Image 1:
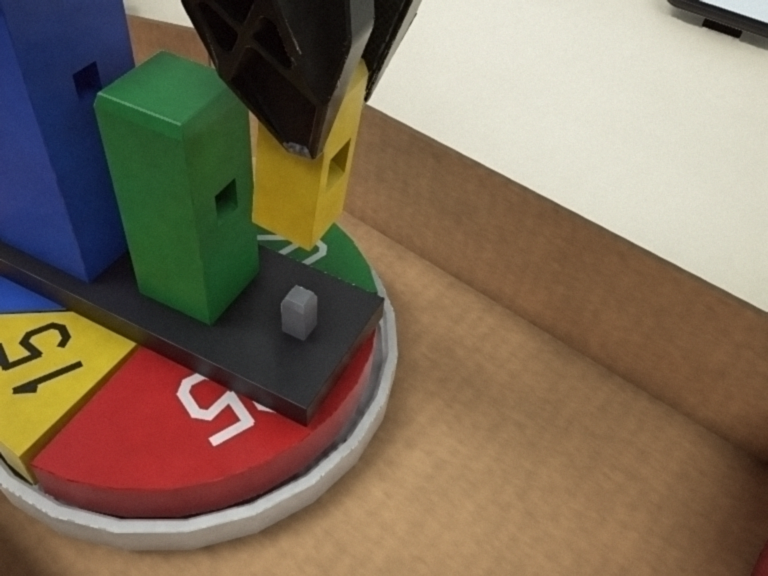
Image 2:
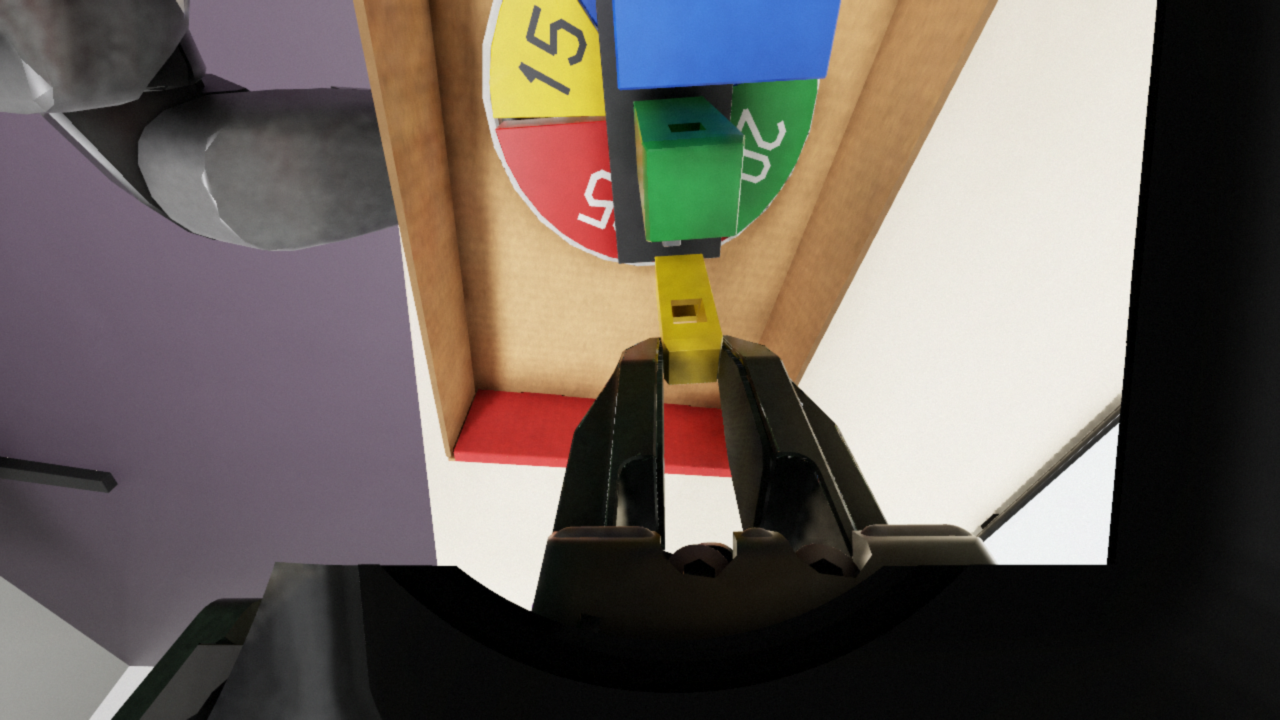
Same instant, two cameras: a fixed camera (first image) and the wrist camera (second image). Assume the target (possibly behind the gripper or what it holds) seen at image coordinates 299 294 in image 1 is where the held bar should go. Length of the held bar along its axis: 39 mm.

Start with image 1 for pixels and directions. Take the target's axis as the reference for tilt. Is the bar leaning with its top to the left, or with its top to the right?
Top to the right
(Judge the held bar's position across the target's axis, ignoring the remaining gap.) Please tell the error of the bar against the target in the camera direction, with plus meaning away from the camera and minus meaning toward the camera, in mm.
-0.8 mm
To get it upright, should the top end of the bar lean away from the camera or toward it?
away
